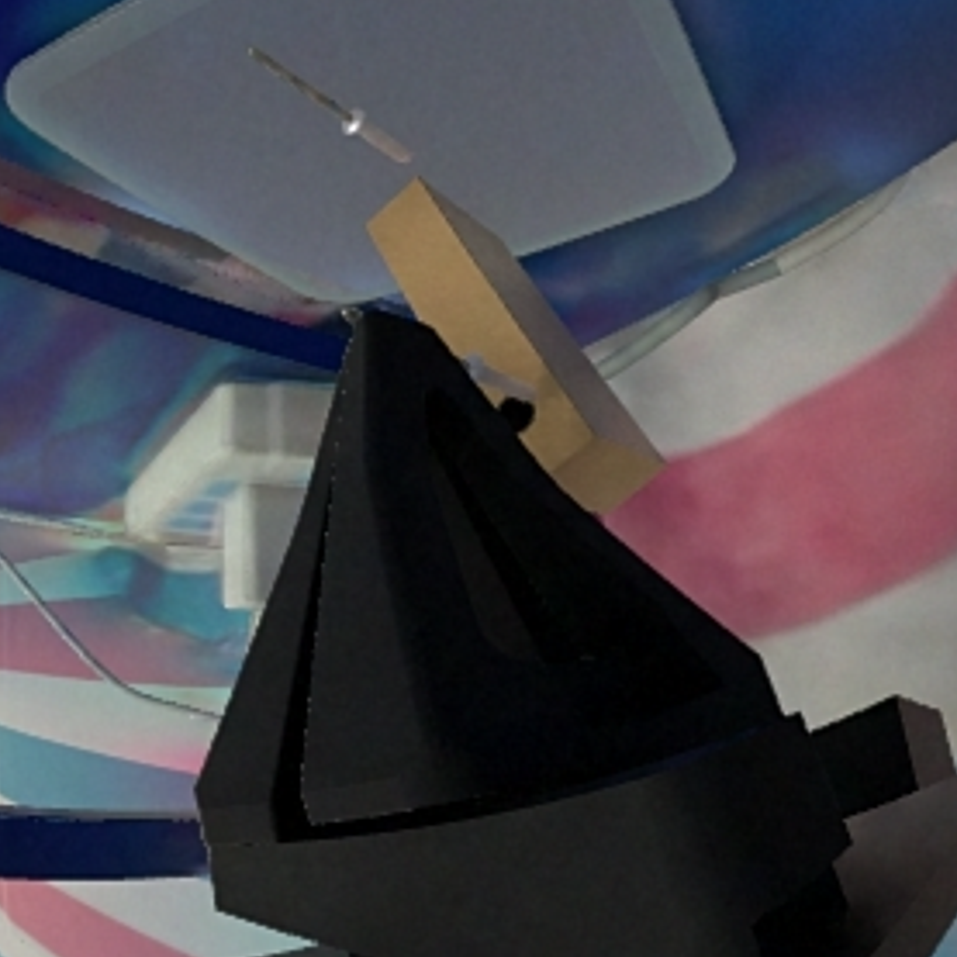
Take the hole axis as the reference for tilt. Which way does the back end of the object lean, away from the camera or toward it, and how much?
Away from the camera, 12 degrees.
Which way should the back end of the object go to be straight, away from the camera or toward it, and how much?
Toward the camera, 12 degrees.
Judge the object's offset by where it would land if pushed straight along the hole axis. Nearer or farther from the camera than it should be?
nearer
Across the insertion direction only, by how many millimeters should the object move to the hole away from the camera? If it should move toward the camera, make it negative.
+3 mm
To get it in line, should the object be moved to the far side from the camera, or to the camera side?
To the far side from the camera, 3 mm.
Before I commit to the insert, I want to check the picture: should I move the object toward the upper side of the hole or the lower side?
Move it toward the lower side in the picture.
